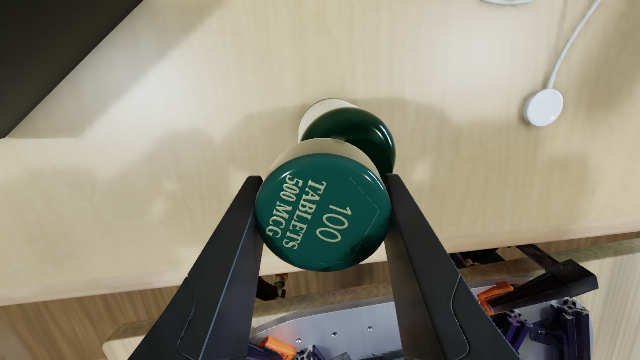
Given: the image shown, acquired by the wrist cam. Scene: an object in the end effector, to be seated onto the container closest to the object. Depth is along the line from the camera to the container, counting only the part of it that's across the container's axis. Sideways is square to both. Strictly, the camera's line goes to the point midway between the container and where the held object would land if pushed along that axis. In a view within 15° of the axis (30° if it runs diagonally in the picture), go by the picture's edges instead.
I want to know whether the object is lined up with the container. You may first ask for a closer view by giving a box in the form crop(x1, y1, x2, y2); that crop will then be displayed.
crop(210, 70, 480, 340)
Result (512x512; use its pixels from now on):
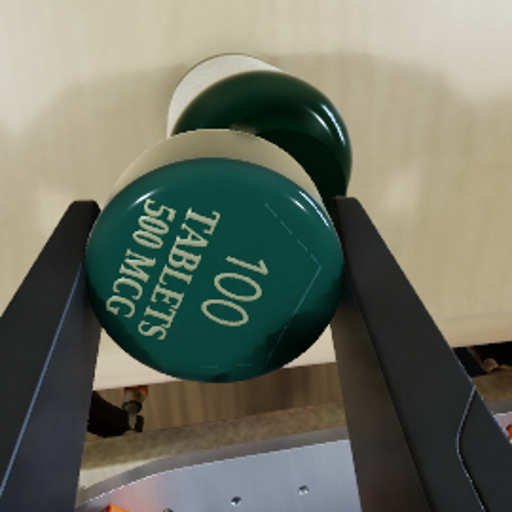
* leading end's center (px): [214, 233]
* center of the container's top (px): [277, 198]
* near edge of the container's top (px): [253, 133]
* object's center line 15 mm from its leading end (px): [213, 277]
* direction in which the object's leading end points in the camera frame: [0.03, -0.41, 0.91]
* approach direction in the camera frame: [-0.06, -0.33, 0.94]
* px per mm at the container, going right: 4.5
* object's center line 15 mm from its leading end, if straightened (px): [221, 270]
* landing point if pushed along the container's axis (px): [207, 196]
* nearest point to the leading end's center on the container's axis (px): [300, 235]
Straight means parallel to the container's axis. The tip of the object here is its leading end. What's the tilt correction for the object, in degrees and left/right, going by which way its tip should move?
7° left
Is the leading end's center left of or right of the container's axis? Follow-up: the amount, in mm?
left, 14.3 mm
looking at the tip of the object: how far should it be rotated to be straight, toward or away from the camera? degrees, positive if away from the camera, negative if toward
+3°
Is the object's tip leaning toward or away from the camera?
It's leaning toward the camera.
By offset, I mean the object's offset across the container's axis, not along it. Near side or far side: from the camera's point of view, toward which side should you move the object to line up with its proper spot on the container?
Far side
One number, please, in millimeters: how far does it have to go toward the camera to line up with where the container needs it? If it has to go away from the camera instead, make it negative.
-6.5 mm
